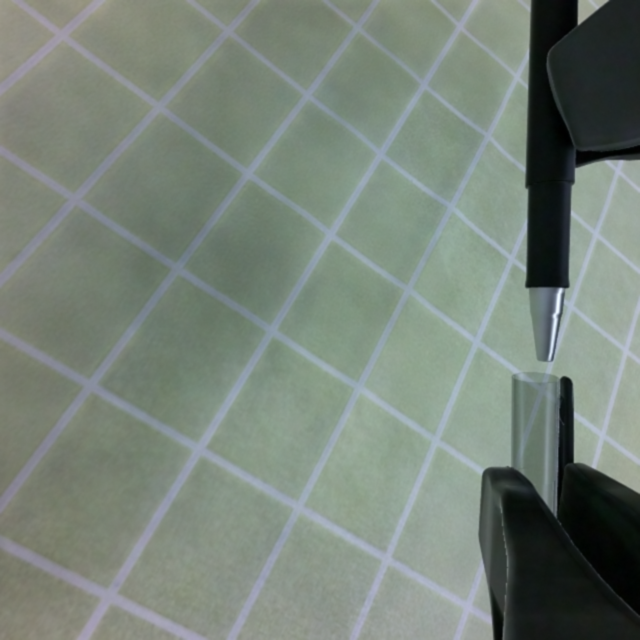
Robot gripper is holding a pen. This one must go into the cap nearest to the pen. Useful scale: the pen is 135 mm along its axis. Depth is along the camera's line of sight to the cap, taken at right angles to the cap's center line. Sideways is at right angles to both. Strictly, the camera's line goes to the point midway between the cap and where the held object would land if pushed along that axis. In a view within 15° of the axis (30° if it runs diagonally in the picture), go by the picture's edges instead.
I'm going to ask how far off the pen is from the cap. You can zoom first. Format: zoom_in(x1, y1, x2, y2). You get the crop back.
zoom_in(390, 210, 640, 460)
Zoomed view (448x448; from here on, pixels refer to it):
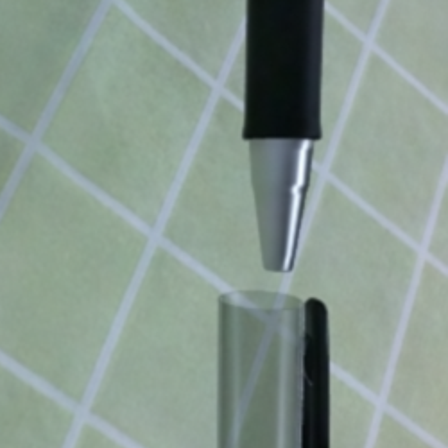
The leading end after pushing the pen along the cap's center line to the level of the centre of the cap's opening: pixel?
[276, 308]
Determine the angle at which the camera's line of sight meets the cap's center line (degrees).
76
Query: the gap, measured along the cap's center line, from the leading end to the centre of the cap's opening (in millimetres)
4.6
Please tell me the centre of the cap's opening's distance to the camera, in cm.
11.9 cm
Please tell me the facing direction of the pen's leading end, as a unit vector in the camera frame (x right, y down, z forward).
[-0.01, 1.00, 0.03]
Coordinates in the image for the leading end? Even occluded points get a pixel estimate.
[277, 270]
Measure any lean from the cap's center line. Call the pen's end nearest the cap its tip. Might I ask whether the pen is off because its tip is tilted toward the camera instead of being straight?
Yes
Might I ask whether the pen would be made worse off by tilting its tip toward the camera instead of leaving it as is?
Yes
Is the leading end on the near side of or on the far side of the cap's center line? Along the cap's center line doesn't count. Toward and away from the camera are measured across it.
near side
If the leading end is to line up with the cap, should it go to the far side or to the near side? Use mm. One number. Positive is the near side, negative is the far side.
-4.1
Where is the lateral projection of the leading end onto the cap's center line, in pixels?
[260, 263]
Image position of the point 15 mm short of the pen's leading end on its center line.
[281, 143]
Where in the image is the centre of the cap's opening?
[260, 299]
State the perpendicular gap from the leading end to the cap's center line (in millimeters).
4.5
